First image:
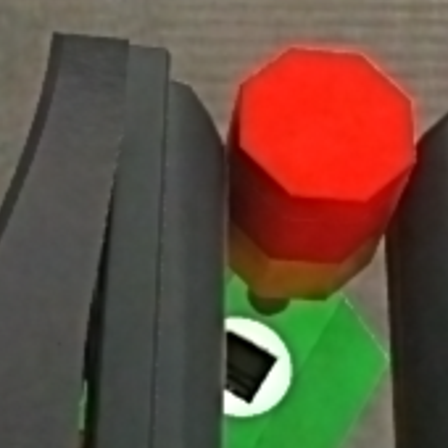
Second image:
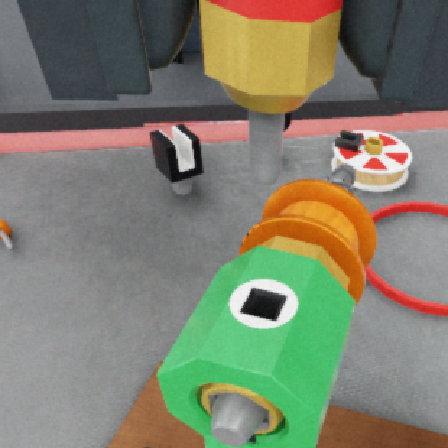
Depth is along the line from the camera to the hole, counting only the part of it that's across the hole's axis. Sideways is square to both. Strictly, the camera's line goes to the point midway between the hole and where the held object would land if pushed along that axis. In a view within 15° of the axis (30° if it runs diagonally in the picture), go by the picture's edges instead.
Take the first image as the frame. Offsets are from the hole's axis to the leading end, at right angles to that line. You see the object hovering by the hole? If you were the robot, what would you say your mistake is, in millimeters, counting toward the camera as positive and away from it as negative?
+2.8 mm
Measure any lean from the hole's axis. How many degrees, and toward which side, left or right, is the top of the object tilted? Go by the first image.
2 degrees, left
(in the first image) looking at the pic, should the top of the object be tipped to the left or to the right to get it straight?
right
